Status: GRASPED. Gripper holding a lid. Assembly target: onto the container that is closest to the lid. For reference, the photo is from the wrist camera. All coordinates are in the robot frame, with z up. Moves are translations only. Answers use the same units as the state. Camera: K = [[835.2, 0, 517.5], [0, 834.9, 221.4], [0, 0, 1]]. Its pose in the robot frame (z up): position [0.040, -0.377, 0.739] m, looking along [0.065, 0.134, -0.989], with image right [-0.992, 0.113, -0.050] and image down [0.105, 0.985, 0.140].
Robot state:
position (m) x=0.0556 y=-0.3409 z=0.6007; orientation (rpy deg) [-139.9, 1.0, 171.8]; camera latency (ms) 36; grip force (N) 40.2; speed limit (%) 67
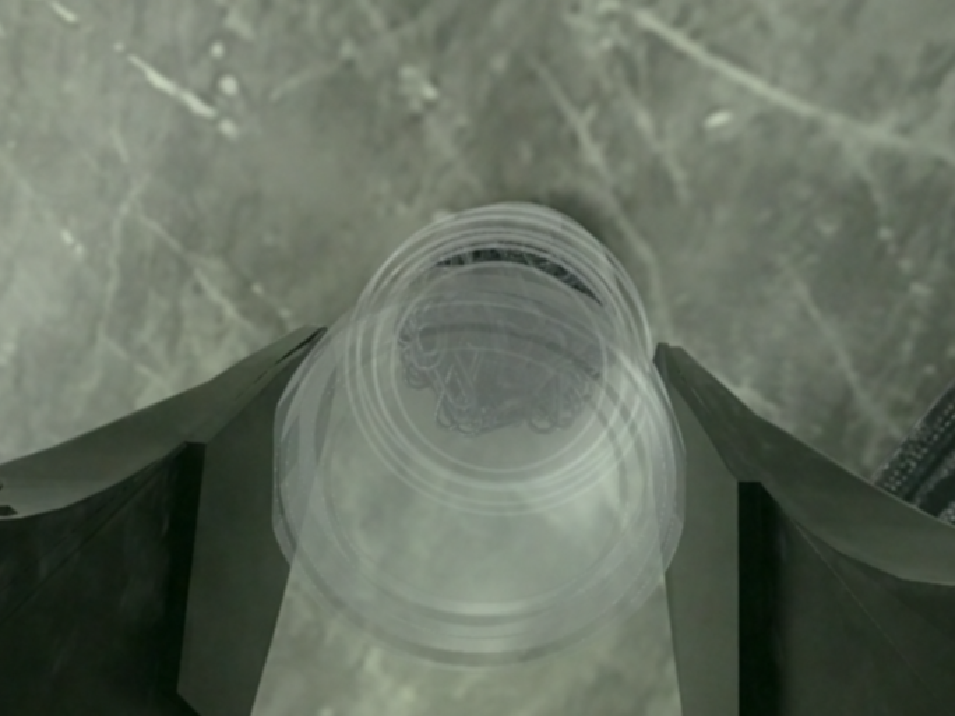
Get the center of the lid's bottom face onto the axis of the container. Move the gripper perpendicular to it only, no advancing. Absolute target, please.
x=0.0551 y=-0.3429 z=0.6007
